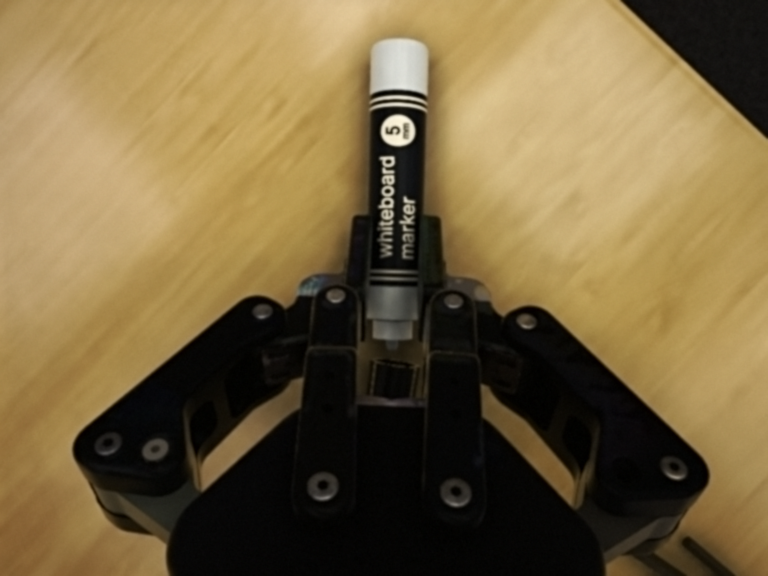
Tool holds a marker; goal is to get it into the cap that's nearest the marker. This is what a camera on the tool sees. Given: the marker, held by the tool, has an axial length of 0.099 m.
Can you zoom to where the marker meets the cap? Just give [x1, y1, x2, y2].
[330, 190, 550, 410]
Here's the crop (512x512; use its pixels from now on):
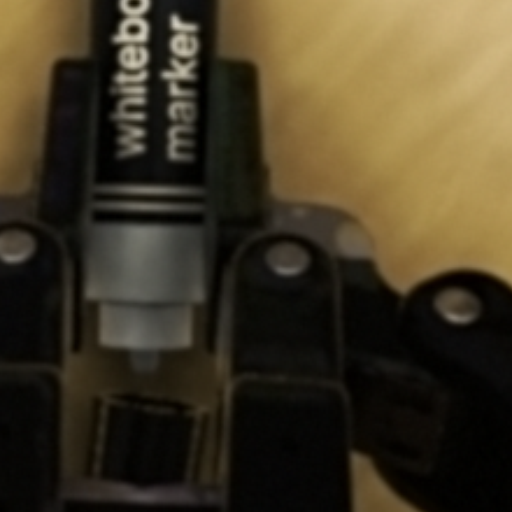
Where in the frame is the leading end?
[144, 374]
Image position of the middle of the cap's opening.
[151, 401]
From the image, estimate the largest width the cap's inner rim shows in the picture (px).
95 px
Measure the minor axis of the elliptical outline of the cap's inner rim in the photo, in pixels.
12 px
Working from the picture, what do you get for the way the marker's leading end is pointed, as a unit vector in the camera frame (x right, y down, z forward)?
[-0.03, 1.00, 0.01]
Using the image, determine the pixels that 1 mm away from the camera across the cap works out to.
0.9
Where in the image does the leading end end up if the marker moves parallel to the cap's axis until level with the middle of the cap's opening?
[140, 398]
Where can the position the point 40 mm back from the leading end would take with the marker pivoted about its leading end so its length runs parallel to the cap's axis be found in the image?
[184, 93]
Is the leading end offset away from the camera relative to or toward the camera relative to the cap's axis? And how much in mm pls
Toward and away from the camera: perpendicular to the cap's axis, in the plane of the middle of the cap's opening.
Hard to tell from this view: somewhere between 3.0 mm toward and 8.0 mm away. I'd look again from closer, or from another side.
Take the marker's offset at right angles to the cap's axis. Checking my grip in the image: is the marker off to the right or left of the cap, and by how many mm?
Left, 1.6 mm
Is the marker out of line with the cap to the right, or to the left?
left
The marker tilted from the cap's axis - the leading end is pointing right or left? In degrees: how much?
right, 7°
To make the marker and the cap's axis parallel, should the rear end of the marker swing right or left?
right
